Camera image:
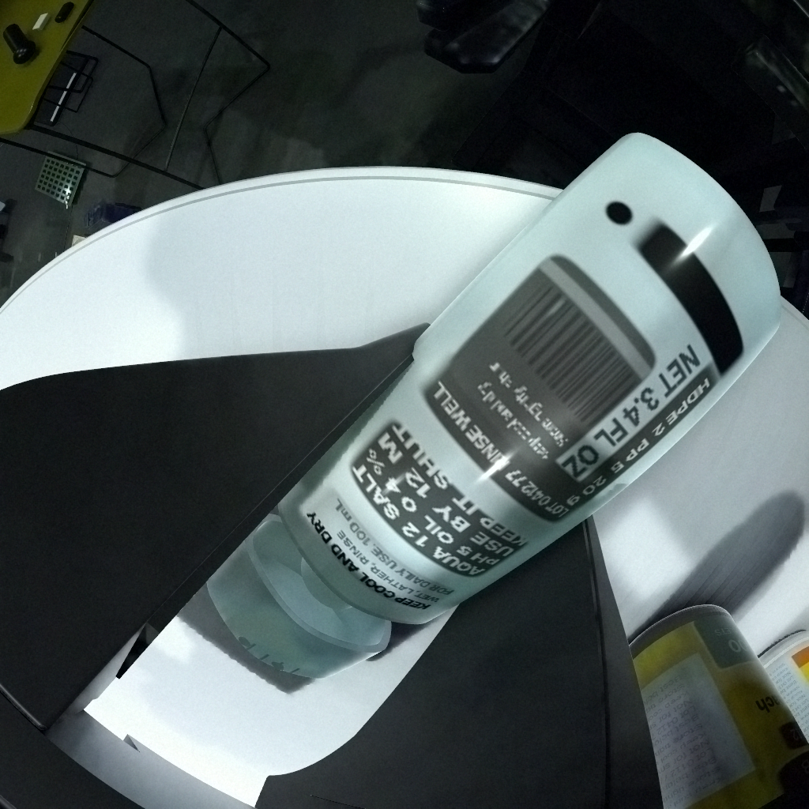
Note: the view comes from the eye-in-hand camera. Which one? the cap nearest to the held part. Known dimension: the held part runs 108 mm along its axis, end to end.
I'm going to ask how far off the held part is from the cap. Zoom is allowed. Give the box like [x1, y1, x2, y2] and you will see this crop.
[240, 380, 600, 740]
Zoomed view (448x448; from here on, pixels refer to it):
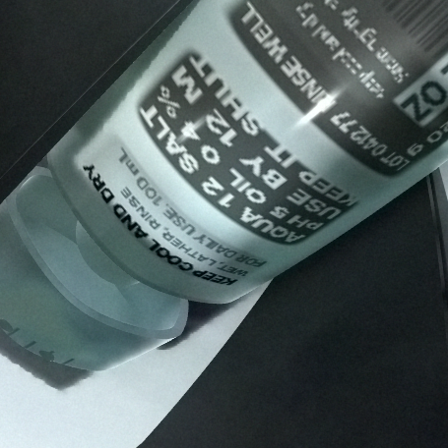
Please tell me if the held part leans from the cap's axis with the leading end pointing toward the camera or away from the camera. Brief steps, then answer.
Leading end at (114, 244)
50 mm back along its center line: (307, 89)
If it were straight, that would be at (313, 83)
The difference has a component of 6.6 px toward the camera
At about 1.22 px/mm, that's 6.6 / 1.22 = 5.4 mm
Its tail end leans asin(5.4 / 50) = 6° that way, so its leading end points away from the camera
Final answer: away
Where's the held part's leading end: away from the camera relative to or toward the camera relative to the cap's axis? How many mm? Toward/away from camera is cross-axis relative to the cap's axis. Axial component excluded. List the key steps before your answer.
Leading end at (114, 244), cap at (102, 255)
Gap along the axis ≈ 2.2 mm
Pushed straight in, it lands at (107, 249)
Its miss has a component of 8.0 px away from the camera
Scale that way ≈ 3.26 px/mm
Offset = 8.0 / 3.26 = 2.5 mm
Final answer: away, 2.5 mm
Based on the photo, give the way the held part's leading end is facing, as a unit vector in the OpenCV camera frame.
[-0.65, 0.66, 0.37]
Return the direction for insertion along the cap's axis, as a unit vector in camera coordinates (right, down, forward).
[-0.69, 0.67, 0.27]
